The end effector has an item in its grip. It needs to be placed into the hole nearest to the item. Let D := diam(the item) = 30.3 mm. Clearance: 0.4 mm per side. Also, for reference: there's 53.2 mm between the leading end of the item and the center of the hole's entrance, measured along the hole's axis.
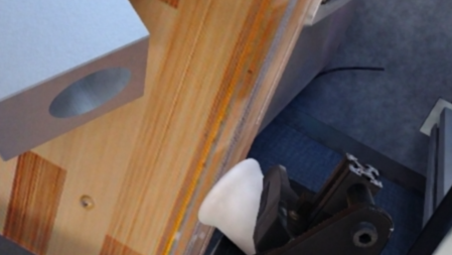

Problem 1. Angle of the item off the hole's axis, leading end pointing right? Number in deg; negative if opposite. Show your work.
Leading end at (225, 188)
10 mm back along its center line: (245, 206)
If it were straight, that would be at (240, 211)
The difference has a component of 6.9 px right
At about 2.72 px/mm, that's 6.9 / 2.72 = 2.5 mm
Its rear end leans asin(2.5 / 10) = 14° that way, so its leading end points left
Answer: -14
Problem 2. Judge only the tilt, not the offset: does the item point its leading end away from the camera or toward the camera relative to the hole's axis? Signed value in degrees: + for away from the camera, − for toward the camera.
+11
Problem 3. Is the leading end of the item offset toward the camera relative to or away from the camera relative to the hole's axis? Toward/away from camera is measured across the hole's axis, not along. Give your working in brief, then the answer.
Leading end at (225, 188), hole at (91, 93)
Gap along the axis ≈ 53.2 mm
Pushed straight in, it lands at (150, 69)
Its miss has a component of 8.5 px away from the camera
Scale that way ≈ 1.01 px/mm
Offset = 8.5 / 1.01 = 8.4 mm
Answer: away
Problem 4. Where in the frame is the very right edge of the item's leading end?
(253, 159)
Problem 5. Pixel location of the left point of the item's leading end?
(197, 218)
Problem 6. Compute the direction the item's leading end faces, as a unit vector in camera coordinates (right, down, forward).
[-0.75, -0.64, 0.20]
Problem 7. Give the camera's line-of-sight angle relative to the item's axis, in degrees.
75°
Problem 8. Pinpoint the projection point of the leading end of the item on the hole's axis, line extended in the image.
(170, 220)
